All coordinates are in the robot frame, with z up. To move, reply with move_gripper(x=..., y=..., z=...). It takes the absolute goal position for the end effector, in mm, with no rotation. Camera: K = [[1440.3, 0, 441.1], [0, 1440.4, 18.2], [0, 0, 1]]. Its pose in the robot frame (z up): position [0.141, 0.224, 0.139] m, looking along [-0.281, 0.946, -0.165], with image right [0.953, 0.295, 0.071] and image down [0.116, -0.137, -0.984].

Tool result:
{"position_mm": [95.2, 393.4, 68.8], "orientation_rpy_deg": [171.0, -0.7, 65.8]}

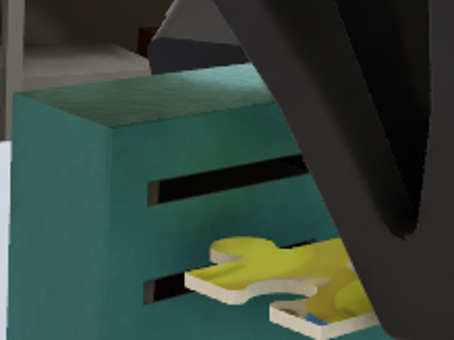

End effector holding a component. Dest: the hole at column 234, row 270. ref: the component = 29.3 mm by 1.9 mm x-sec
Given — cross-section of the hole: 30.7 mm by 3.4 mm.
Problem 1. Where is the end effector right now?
[95.2, 393.4, 68.8]
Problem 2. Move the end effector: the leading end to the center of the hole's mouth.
move_gripper(x=94.1, y=400.1, z=62.5)
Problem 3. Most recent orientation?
[171.0, -0.7, 65.8]
